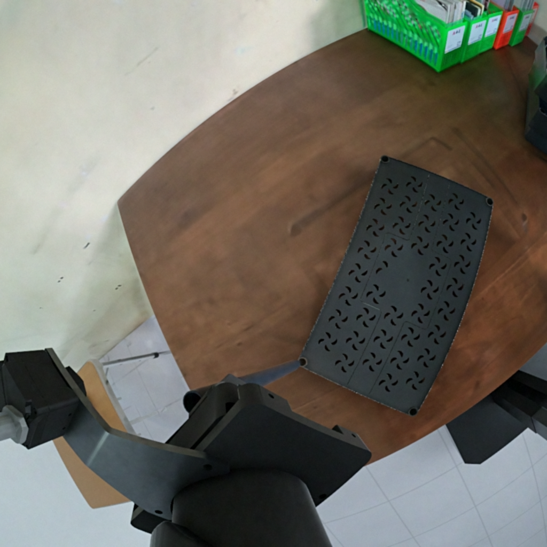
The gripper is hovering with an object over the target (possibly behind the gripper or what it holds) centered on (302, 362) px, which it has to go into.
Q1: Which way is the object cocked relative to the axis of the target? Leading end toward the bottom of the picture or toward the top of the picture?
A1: down

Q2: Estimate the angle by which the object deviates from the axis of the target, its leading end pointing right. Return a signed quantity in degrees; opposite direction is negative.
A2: -1

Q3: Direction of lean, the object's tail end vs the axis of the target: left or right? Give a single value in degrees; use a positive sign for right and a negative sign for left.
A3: +1
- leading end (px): [296, 364]
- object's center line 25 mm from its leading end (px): [292, 365]
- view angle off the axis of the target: 17°
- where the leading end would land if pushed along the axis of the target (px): [300, 360]
